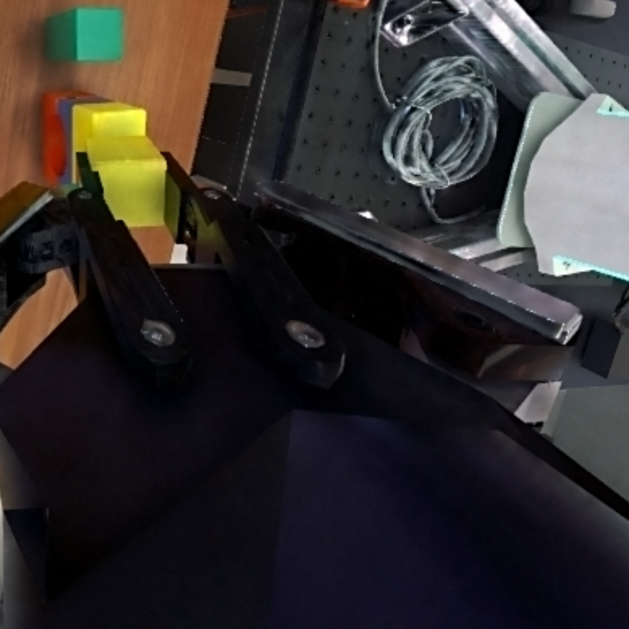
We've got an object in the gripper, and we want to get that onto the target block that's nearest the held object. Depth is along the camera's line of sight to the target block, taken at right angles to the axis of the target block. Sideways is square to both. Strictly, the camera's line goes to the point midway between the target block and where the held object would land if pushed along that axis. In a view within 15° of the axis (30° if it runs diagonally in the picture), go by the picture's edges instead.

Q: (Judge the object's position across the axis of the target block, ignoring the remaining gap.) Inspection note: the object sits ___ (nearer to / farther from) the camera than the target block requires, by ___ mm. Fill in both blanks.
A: Nearer to, 8 mm

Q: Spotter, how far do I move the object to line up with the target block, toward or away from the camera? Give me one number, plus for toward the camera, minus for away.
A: -8 mm

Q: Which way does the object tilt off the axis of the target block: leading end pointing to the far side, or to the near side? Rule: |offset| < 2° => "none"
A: far side

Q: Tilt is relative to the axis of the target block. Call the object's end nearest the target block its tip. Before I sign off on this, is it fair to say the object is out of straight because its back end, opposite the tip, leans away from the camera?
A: No

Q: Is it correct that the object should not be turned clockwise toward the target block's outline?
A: No

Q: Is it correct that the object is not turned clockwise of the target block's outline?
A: Yes

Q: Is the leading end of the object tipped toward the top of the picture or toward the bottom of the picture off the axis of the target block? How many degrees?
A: up, 14°

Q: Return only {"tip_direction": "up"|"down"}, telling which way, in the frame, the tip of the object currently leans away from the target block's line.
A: {"tip_direction": "up"}

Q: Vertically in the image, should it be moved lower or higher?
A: Lower

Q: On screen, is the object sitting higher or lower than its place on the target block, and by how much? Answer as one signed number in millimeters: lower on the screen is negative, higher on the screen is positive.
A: +2 mm

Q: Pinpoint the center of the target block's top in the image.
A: [119, 171]

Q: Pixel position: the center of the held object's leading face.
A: [116, 164]

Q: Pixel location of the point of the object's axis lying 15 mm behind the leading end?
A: [122, 178]

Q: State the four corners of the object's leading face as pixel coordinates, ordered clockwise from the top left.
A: [83, 137], [147, 133], [147, 191], [86, 194]

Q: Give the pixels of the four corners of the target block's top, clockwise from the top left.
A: [92, 112], [147, 109], [144, 225], [91, 233]

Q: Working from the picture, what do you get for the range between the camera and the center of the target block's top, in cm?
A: 19.1 cm

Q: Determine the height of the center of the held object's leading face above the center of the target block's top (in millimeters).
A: 8 mm

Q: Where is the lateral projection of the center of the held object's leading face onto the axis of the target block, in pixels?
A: [127, 176]

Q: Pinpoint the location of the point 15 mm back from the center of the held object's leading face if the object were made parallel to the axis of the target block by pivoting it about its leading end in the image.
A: [132, 174]

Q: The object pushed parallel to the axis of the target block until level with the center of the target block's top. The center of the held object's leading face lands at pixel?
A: [109, 160]
